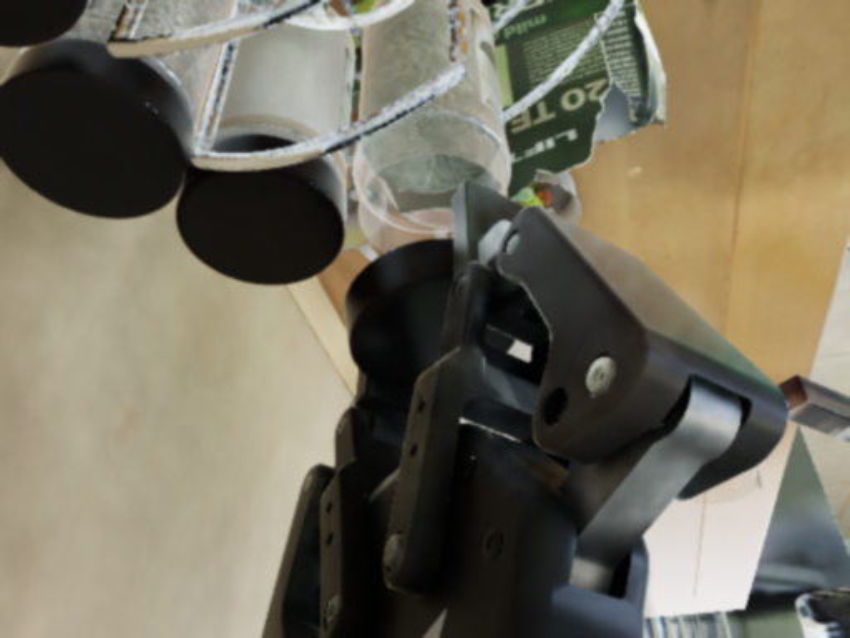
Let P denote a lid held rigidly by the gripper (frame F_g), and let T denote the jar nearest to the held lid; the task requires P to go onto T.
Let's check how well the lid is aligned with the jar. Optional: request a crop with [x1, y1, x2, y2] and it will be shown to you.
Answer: [240, 0, 650, 410]
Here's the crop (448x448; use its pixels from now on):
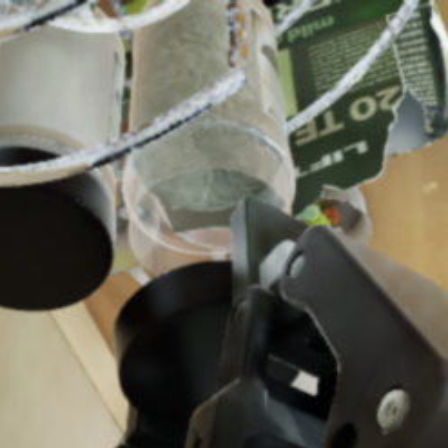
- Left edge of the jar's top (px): (122,198)
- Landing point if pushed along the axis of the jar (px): (202,234)
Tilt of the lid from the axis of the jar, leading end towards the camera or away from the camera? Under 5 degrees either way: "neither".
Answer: neither
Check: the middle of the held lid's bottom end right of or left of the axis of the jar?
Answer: Left
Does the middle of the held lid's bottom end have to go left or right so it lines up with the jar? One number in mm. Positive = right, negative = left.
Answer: 2
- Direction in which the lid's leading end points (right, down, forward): [-0.18, -0.74, 0.65]
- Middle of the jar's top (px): (209,195)
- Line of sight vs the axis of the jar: 40 degrees
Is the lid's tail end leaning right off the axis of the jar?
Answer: Yes
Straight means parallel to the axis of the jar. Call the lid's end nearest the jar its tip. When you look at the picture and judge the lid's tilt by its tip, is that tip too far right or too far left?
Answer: The tip is too far left.
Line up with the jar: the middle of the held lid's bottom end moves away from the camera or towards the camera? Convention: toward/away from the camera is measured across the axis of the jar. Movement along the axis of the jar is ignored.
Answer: Towards
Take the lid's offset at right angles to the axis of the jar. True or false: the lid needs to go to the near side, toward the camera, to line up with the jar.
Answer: True
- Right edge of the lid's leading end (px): (295,315)
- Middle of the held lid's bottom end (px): (205,329)
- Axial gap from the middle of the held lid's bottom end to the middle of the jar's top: 33 mm
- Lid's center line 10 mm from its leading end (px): (212,360)
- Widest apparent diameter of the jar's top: 171 px
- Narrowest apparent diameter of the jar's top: 133 px
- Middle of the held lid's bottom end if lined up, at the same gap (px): (212,291)
